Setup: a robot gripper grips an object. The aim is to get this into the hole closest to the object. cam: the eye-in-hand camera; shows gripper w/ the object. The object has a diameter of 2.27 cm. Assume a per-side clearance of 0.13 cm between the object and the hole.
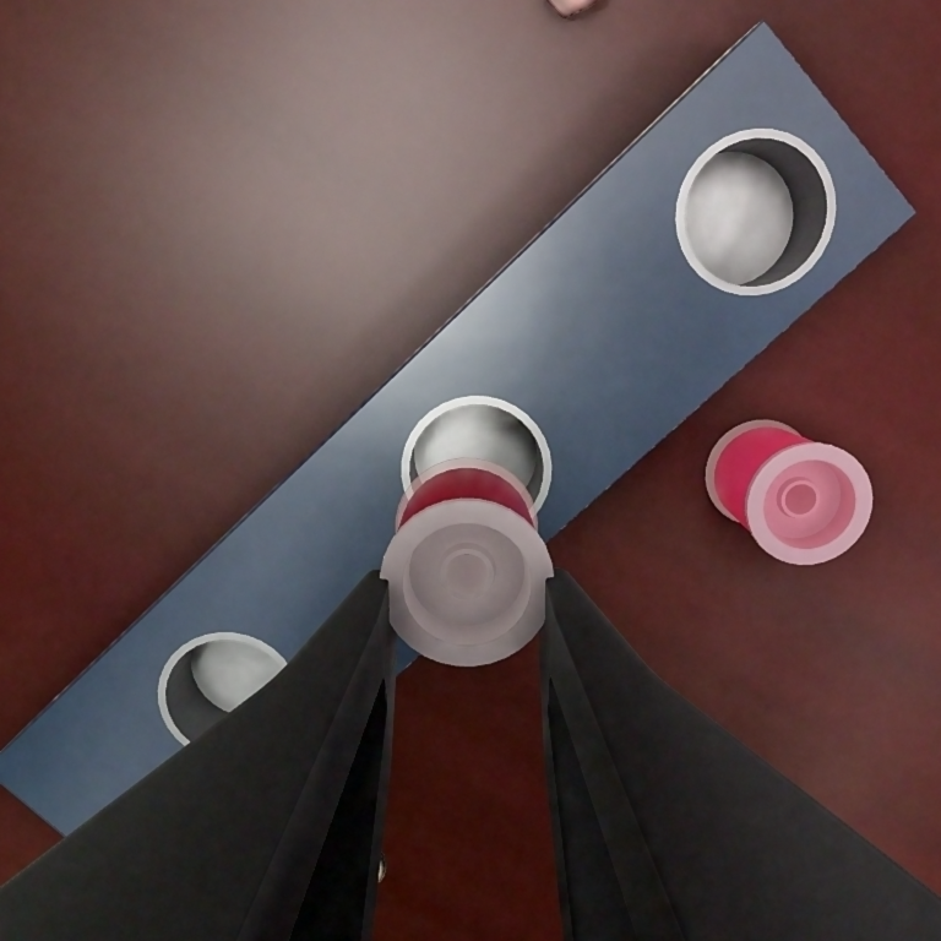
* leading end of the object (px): (466, 525)
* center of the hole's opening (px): (476, 470)
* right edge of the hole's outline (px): (543, 470)
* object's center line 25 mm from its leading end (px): (466, 578)
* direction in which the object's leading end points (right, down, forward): [-0.01, -0.22, 0.98]
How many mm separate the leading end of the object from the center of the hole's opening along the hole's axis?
Can't tell exactly when looking along the axis: roughly 19 to 36 mm. A look from the side would help.
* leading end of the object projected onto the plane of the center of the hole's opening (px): (466, 488)
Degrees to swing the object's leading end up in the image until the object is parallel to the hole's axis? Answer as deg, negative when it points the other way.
0
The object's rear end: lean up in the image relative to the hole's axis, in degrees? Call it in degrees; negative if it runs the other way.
0
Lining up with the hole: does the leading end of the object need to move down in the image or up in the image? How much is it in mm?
up, 3 mm
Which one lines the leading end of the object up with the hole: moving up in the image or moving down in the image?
up
